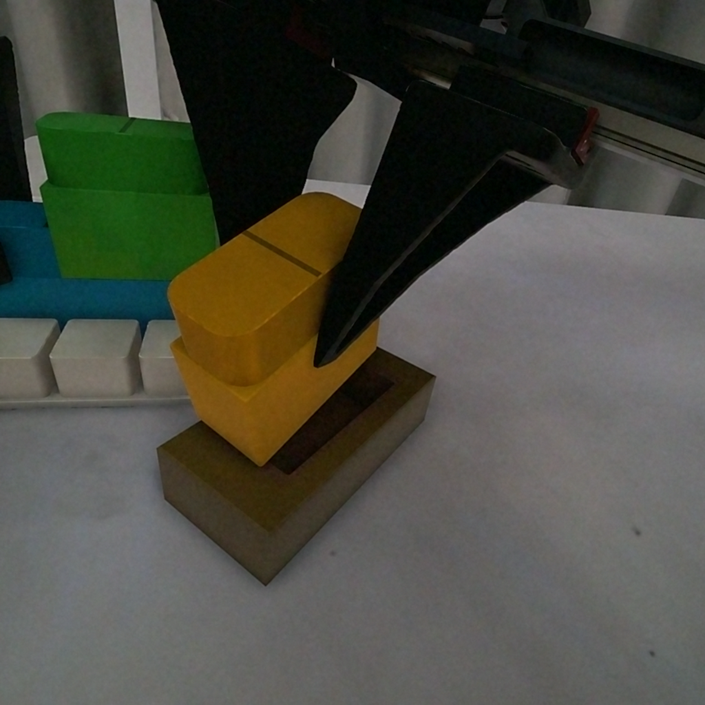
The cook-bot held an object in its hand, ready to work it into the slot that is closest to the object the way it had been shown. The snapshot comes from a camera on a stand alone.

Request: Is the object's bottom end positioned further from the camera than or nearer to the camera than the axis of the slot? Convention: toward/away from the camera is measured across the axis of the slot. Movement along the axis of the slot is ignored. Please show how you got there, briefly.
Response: Leading end at [292, 380], slot at [315, 403]
Gap along the axis ≈ 10.8 mm
Pushed straight in, it lands at [290, 403]
Its miss has a component of 2.0 px nearer to the camera
Scale that way ≈ 1.82 px/mm
Offset = 2.0 / 1.82 = 1.1 mm
So: nearer
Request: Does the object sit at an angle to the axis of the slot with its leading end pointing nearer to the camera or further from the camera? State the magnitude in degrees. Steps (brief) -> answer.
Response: If it were straight, the object would be seen about 51° from end-on
It's seen about 35° from end-on
Its back end leans 51 - 35 = 16° nearer to the camera, so its leading end points further from the camera
So: 16° further
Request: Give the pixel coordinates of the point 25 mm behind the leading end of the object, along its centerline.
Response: [288, 334]
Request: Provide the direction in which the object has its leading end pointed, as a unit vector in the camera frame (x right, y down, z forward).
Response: [-0.05, 0.62, 0.78]
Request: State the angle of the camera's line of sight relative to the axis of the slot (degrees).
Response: 49
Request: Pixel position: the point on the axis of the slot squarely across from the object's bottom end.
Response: [317, 380]
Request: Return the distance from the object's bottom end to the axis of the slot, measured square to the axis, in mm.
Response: 8.9
